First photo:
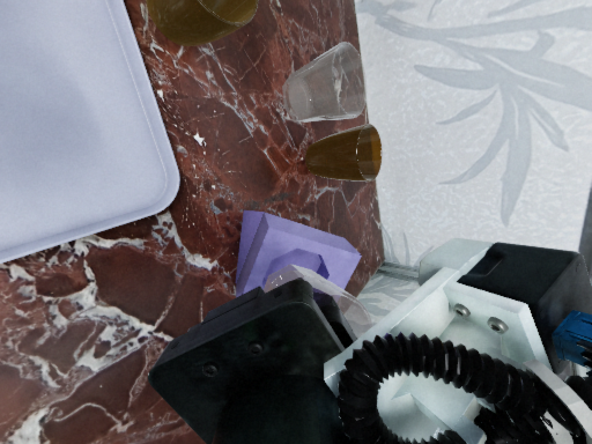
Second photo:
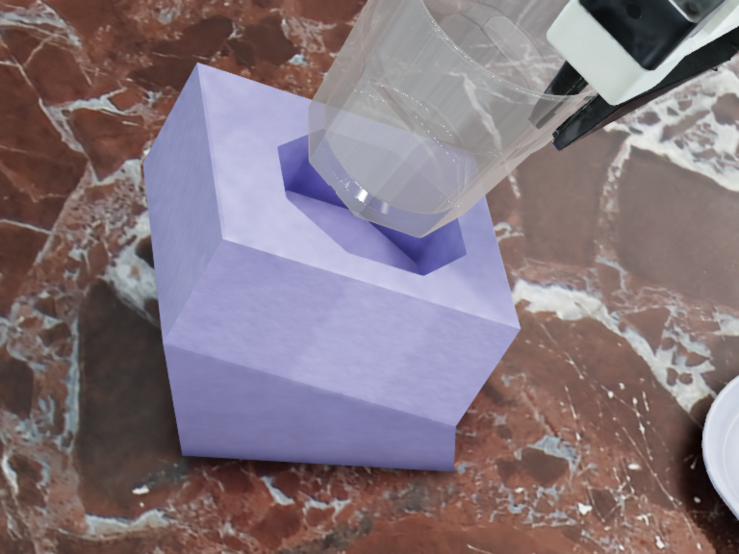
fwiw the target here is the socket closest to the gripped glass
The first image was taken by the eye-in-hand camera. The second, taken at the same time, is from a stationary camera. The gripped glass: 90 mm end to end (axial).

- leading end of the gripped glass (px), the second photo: x=384, y=163
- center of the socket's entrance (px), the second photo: x=372, y=200
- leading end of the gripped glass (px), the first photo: x=290, y=293

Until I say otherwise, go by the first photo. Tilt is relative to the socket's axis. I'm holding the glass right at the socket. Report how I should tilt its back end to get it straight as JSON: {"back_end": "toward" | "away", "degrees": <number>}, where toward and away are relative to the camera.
{"back_end": "away", "degrees": 10}
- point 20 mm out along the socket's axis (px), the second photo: x=398, y=157
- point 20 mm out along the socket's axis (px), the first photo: x=301, y=290
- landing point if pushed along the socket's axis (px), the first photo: x=289, y=288
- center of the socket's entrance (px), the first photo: x=296, y=279
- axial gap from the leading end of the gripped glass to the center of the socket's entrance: 8 mm
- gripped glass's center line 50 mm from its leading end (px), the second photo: x=455, y=74

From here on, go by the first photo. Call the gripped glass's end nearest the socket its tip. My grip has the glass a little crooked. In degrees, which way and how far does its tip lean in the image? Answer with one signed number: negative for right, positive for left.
7°

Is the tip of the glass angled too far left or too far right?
Too far left
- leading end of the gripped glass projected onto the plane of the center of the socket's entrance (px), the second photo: x=374, y=179
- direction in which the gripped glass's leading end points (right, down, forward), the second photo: [-0.47, 0.57, 0.67]

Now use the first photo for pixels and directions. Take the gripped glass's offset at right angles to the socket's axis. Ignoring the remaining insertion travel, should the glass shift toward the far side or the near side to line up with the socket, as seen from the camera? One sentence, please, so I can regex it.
It should shift toward the near side.

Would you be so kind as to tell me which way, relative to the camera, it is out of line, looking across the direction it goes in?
Away from the camera

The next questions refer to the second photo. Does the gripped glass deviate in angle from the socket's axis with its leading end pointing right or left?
left

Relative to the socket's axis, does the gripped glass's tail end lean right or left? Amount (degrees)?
right, 6°
